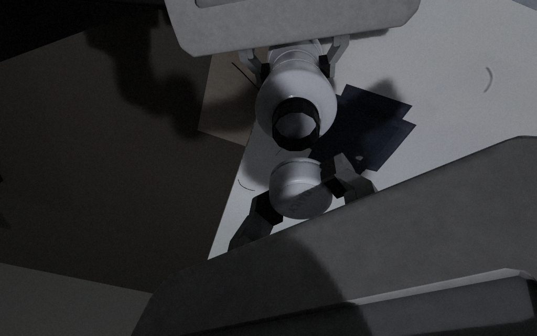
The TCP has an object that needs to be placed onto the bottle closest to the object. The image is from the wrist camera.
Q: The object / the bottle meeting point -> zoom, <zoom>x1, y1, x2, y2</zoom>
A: <zoom>200, 110, 340, 250</zoom>
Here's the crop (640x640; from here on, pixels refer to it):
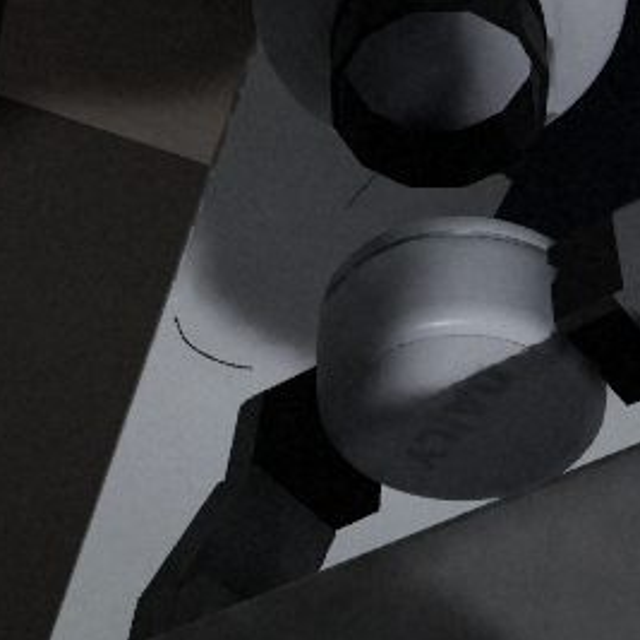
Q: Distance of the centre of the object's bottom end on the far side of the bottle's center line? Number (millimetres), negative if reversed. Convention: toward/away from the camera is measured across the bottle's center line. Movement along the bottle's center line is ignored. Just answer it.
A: 17.8
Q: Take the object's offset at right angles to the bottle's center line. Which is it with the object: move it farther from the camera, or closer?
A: Move it closer to the camera, 17.8 mm.
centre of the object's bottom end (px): [457, 321]
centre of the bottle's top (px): [438, 101]
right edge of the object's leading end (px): [599, 319]
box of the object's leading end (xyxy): [319, 213, 599, 413]
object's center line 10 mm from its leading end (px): [459, 372]
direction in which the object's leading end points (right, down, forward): [0.07, -0.66, 0.75]
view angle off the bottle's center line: 33 deg
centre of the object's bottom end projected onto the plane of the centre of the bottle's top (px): [453, 192]
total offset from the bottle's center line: 17.9 mm
